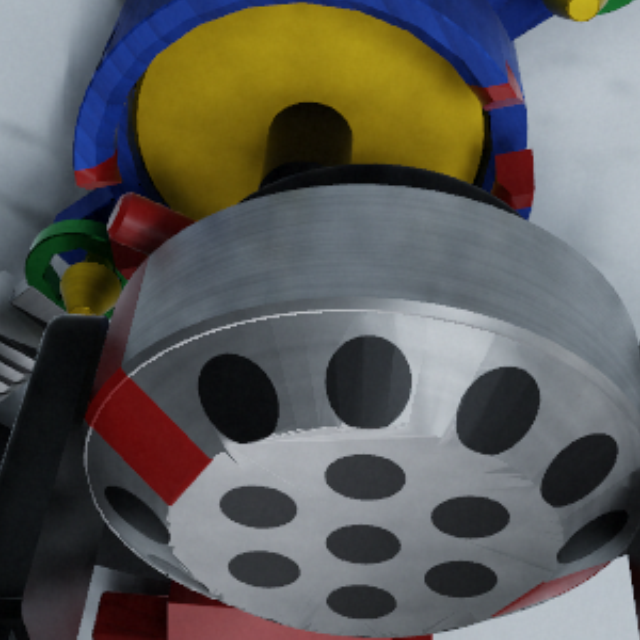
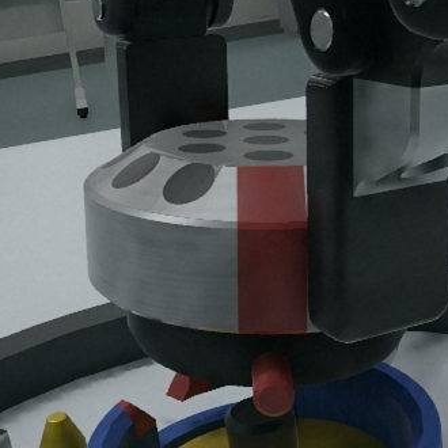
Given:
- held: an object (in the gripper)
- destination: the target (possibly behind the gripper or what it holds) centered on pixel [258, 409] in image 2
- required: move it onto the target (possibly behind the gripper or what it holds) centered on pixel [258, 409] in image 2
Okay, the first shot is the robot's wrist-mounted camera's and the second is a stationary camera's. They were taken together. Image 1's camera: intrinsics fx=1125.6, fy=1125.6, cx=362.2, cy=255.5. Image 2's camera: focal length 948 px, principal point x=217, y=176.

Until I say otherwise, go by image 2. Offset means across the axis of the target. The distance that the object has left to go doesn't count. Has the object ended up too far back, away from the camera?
Yes
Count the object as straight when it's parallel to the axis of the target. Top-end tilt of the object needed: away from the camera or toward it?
The top end needs tilting 2.2° toward the camera.
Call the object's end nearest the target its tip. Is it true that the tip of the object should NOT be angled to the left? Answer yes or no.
yes
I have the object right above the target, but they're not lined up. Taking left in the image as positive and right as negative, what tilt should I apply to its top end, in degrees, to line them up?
6.8°
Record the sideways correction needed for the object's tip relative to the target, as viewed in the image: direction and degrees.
Right, 6.8°
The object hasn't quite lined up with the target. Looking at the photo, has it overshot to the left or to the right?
It has overshot to the right.
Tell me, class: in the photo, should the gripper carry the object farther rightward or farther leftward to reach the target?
It should carry it farther leftward.
